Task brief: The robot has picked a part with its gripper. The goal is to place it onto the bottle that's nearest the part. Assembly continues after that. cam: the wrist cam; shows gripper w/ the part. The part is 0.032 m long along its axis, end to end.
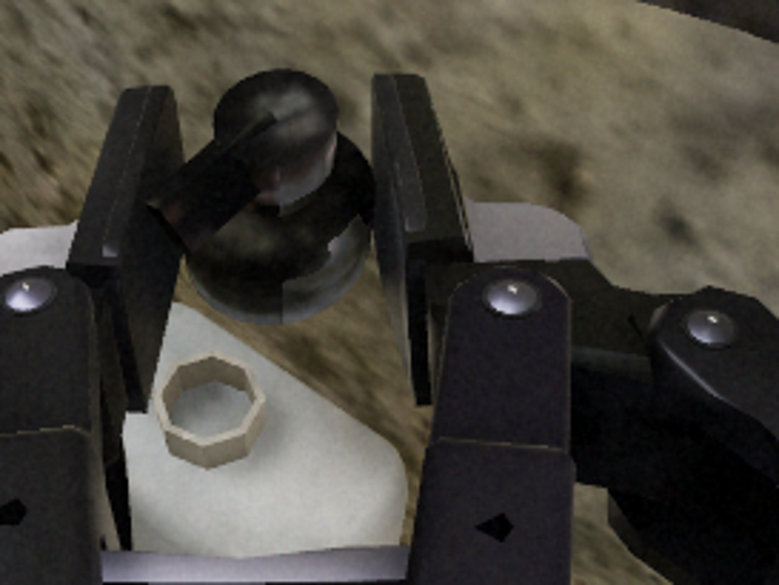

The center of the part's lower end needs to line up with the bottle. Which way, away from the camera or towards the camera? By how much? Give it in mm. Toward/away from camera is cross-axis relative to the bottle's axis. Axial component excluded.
Away, 7.5 mm

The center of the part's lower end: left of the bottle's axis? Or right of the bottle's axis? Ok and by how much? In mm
Right, 12.7 mm

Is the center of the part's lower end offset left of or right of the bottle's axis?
Right

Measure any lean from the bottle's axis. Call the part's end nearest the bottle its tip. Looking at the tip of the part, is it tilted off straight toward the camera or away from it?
Away
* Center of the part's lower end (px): (277, 245)
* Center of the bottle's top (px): (208, 396)
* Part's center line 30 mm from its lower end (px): (275, 116)
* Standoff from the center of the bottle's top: 49.8 mm
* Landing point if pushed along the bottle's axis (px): (283, 426)
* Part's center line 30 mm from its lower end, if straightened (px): (272, 81)
